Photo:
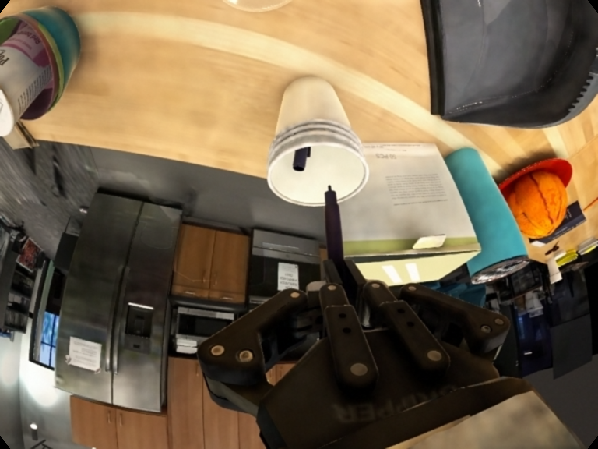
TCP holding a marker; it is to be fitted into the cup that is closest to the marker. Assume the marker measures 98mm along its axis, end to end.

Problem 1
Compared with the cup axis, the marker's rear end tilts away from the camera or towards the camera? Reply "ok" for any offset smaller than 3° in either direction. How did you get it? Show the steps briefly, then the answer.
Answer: If it were straight, the marker would be seen about 53° from end-on
It's seen about 57° from end-on
Its rear end leans 57 - 53 = 4° away from the camera, so its leading end points towards the camera
So: Away

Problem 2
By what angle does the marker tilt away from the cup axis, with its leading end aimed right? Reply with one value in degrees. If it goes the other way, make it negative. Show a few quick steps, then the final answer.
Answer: Leading end at (329, 185)
50 mm back along its center line: (334, 246)
If it were straight, that would be at (336, 244)
The difference has a component of 1.3 px left
At about 1.46 px/mm, that's 1.3 / 1.46 = 0.9 mm
Its rear end leans asin(0.9 / 50) = 1° that way, so its leading end points right
So: 1

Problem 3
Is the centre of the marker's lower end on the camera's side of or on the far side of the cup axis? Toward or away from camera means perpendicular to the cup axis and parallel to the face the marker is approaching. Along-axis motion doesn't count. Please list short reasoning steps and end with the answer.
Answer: Leading end at (329, 185), cup at (318, 179)
Gap along the axis ≈ 3.4 mm
Pushed straight in, it lands at (329, 181)
Its miss has a component of 3.1 px away from the camera
Scale that way ≈ 0.79 px/mm
Offset = 3.1 / 0.79 = 3.9 mm
So: Far side

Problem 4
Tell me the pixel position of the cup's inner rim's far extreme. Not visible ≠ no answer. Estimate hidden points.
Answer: (321, 205)

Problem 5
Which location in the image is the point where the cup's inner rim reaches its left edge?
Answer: (271, 185)

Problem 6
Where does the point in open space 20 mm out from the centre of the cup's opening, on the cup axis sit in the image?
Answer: (320, 201)

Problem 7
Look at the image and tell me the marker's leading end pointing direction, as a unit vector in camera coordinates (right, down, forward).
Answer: [-0.02, -0.91, 0.41]
